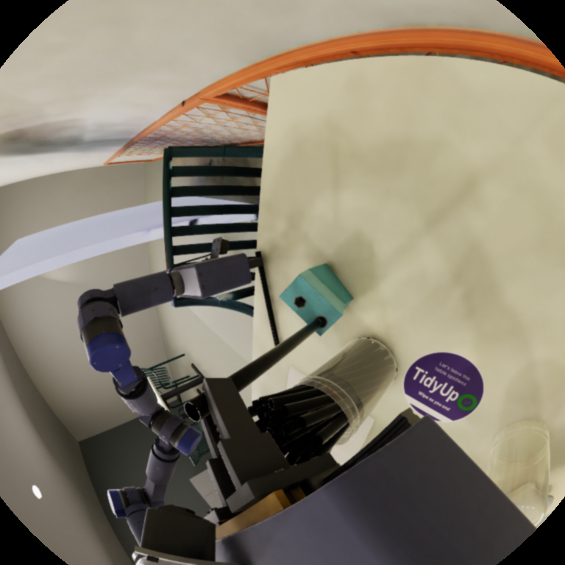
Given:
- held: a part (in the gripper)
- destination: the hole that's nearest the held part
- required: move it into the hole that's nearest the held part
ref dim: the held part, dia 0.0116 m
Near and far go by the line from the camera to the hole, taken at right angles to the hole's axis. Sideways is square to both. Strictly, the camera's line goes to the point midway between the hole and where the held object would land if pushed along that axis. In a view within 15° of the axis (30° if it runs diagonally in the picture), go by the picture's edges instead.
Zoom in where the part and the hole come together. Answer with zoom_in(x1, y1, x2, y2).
zoom_in(270, 280, 370, 380)
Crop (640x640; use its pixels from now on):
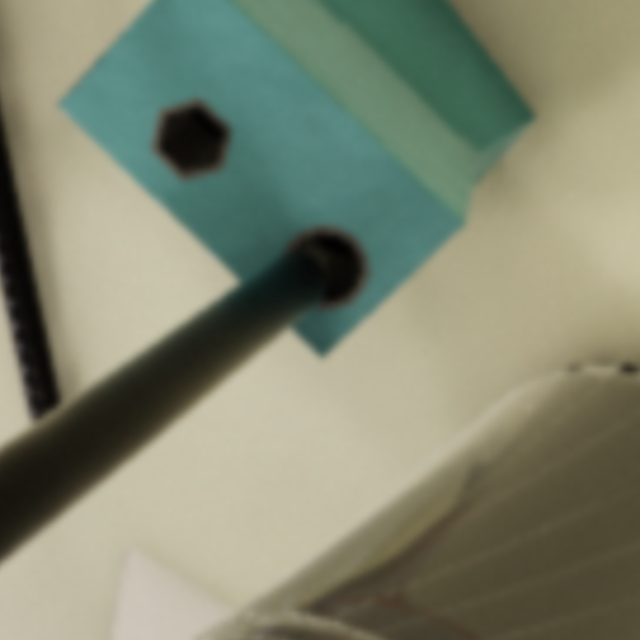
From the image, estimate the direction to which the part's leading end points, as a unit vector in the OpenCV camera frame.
[0.43, -0.08, 0.90]
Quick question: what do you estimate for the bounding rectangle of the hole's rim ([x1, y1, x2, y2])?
[289, 233, 361, 302]
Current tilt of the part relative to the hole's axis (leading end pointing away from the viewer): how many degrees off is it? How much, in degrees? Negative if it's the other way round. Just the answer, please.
1
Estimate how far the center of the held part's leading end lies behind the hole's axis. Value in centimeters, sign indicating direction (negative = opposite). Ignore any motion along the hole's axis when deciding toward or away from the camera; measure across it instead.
0.37
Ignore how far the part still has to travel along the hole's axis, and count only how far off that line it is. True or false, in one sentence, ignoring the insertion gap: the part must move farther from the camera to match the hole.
False, it must not move farther from the camera.
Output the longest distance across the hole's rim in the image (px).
73 px
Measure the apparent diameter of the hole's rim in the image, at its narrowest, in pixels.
68 px
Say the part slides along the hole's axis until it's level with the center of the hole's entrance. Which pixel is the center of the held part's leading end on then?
(298, 276)
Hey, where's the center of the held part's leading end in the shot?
(296, 281)
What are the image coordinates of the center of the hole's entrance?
(325, 268)
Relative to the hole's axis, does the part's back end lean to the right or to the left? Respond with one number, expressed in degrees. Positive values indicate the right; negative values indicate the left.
-10
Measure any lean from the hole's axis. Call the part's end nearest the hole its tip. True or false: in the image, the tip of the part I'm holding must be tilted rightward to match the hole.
False
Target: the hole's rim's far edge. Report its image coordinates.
(310, 299)
